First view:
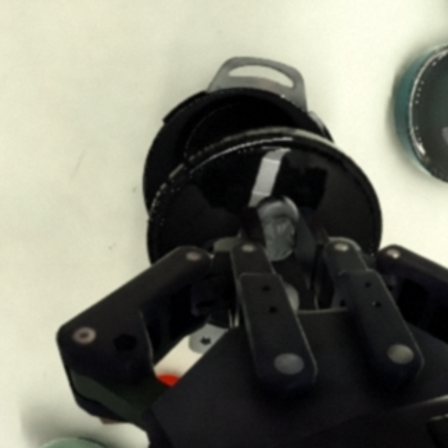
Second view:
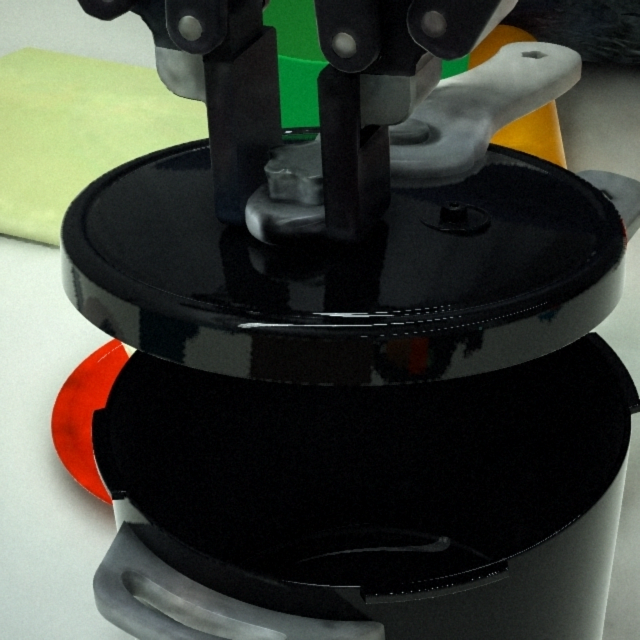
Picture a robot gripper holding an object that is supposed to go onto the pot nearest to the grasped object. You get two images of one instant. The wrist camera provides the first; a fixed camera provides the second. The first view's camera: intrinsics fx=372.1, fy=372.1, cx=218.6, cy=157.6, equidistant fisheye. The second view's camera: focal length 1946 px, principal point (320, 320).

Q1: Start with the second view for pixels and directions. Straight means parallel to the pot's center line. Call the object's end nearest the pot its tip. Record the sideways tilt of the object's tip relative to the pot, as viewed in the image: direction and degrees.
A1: Left, 2.0°
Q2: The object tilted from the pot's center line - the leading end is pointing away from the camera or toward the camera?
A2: toward
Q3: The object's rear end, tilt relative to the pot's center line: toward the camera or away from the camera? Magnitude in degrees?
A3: away, 10.3 deg
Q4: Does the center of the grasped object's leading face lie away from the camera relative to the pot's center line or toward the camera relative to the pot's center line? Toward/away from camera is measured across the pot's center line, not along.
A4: away
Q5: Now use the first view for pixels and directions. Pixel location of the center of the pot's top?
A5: (240, 189)
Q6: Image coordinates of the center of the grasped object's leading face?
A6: (265, 239)
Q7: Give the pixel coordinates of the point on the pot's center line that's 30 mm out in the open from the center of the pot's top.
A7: (241, 205)
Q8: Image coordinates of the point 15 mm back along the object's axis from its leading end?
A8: (268, 255)
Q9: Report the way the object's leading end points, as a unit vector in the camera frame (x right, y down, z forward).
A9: [0.01, -0.35, 0.94]
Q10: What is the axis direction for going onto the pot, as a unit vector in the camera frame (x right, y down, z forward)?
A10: [0.05, -0.18, 0.98]
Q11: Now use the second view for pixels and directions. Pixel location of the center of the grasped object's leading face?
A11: (342, 265)
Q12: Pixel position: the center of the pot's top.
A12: (366, 408)
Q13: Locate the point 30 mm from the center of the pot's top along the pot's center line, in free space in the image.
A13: (364, 292)
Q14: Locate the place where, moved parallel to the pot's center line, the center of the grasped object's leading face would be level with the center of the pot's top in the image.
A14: (344, 340)
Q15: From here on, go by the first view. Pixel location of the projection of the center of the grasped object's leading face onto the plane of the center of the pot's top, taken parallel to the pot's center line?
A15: (263, 225)
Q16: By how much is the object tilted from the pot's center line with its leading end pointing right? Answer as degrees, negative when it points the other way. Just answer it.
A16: -0.5
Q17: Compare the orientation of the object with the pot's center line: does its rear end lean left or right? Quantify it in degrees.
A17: right, 0.5 deg
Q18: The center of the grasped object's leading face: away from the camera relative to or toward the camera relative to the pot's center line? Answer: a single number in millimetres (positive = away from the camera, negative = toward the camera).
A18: 23.6
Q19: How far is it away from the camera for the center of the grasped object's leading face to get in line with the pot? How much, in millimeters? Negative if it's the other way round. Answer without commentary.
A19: -23.6
